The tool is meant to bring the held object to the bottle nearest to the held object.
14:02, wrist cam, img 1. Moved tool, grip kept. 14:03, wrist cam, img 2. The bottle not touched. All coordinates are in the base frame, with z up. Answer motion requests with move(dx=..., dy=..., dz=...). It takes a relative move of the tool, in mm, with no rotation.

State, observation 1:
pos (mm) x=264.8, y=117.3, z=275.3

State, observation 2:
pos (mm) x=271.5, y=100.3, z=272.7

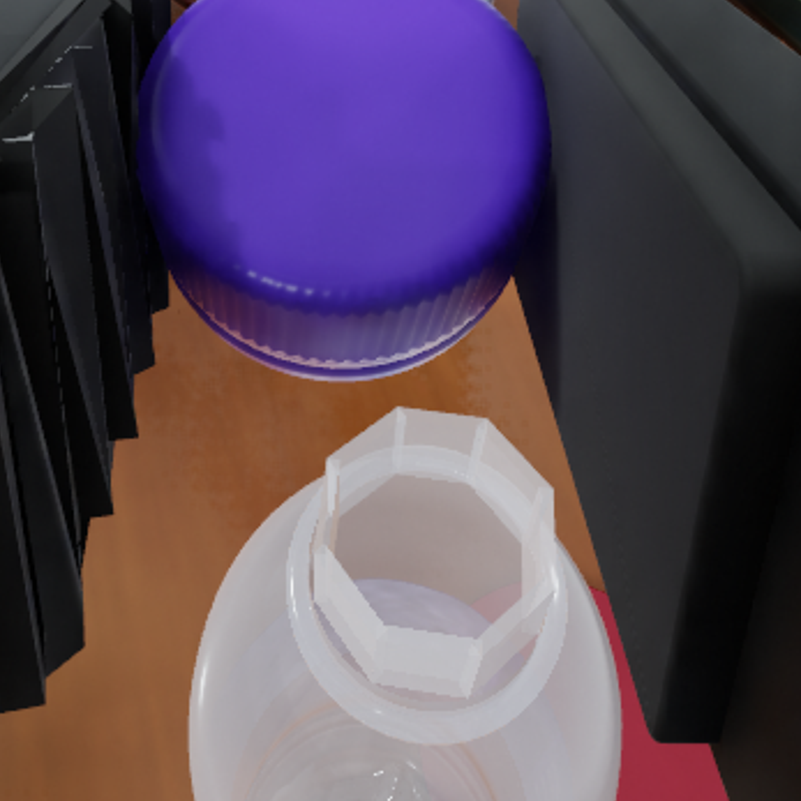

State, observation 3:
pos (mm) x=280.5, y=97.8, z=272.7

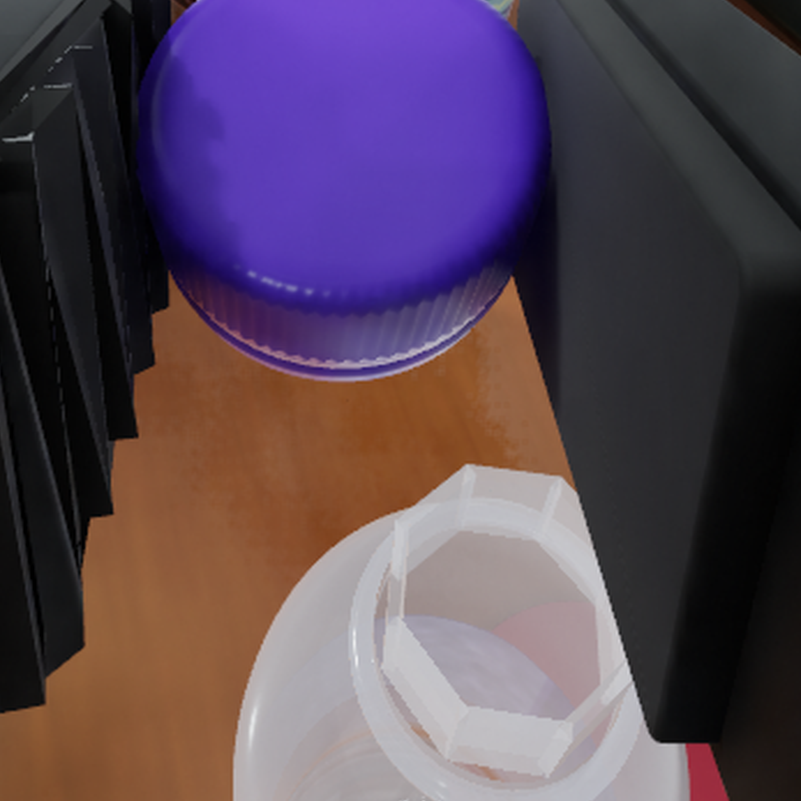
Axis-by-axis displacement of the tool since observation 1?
x=15.7, y=-19.5, z=-2.6
